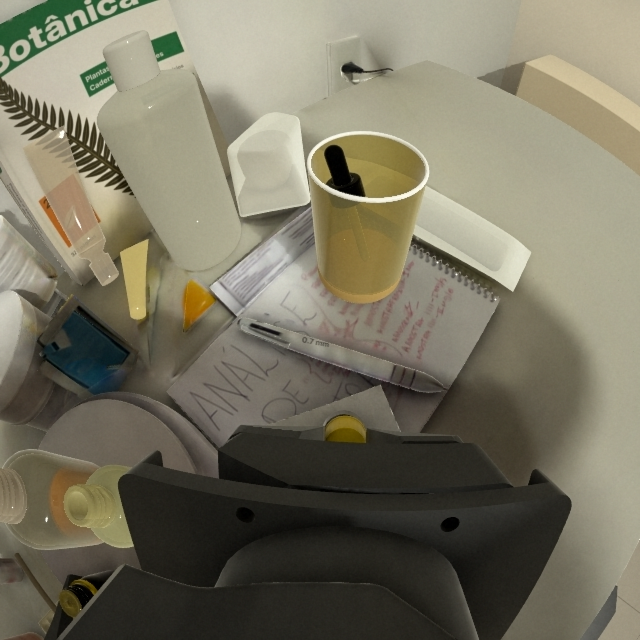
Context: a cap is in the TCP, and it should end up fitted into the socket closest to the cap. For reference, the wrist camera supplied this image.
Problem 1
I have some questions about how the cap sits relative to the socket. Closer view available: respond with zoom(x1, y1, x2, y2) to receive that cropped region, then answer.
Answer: zoom(280, 390, 380, 490)
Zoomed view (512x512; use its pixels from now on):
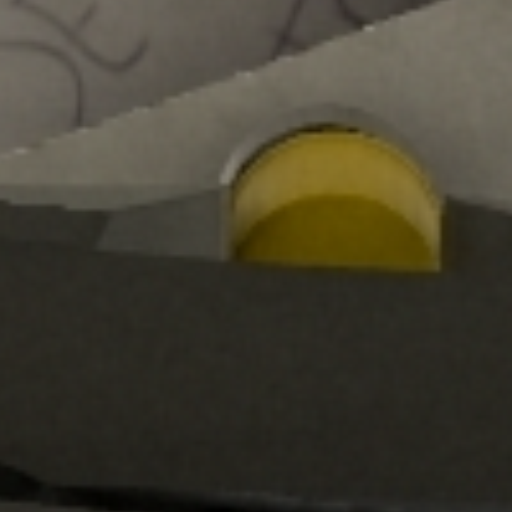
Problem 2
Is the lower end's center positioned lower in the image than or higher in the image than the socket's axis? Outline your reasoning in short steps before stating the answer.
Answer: Lower end at (332, 235), socket at (326, 210)
Gap along the axis ≈ 7.2 mm
Pushed straight in, it lands at (330, 243)
Its miss has a component of 33.5 px toward the bottom of the picture
Scale that way ≈ 9.33 px/mm
Offset = 33.5 / 9.33 = 3.6 mm
=> lower
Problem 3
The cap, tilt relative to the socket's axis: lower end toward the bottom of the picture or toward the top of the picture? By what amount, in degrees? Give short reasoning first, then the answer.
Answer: Lower end at (332, 235)
10 mm back along its center line: (332, 265)
If it were straight, that would be at (335, 221)
The difference has a component of 42.6 px toward the bottom of the picture
At about 10.33 px/mm, that's 42.6 / 10.33 = 4.1 mm
Its rear end leans asin(4.1 / 10) = 24° that way, so its lower end points toward the top of the picture
=> up, 24 deg
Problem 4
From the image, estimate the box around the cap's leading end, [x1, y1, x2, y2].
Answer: [223, 130, 441, 335]
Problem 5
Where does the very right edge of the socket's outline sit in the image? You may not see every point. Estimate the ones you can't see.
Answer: (436, 207)
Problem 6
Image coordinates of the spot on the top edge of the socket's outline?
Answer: (324, 103)
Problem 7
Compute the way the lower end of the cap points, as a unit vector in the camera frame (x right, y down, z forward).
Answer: [0.07, 0.05, 1.00]
